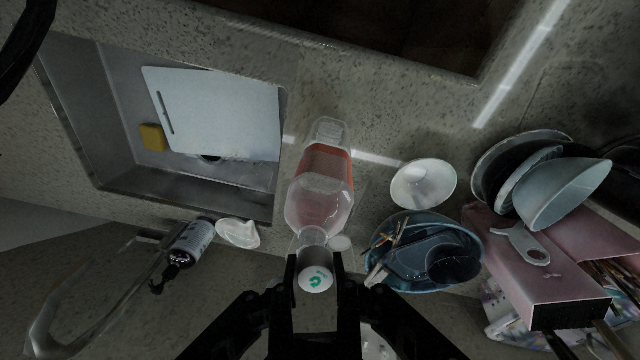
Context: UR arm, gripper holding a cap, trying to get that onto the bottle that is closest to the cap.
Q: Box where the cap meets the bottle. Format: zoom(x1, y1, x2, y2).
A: zoom(270, 210, 370, 310)
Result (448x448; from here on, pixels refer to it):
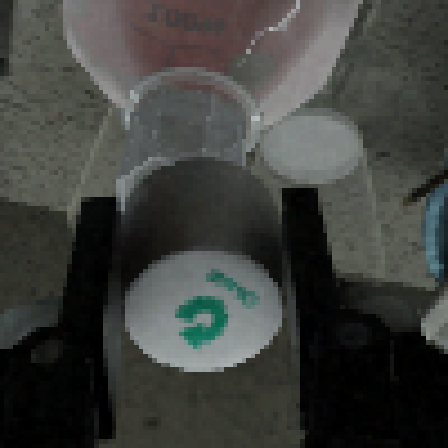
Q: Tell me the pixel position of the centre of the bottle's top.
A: (178, 200)
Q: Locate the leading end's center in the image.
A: (200, 223)
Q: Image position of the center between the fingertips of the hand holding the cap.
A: (201, 234)
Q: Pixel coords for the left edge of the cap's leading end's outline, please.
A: (120, 216)
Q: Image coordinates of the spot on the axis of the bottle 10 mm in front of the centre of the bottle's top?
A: (172, 242)
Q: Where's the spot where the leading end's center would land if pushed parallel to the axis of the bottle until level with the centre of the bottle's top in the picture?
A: (203, 200)
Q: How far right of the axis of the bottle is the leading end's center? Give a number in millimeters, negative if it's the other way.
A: 5
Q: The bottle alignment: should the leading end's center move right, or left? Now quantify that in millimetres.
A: 5 mm left
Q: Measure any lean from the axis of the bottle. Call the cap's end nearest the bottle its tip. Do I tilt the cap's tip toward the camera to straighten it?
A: Yes.
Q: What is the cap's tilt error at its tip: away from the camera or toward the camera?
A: The tip is off by 14° away from the camera.
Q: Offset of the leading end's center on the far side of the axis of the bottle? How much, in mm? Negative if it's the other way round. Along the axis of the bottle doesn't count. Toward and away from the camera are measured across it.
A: -1
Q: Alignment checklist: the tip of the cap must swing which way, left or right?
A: right
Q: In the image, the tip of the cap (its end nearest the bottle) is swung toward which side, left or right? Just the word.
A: left
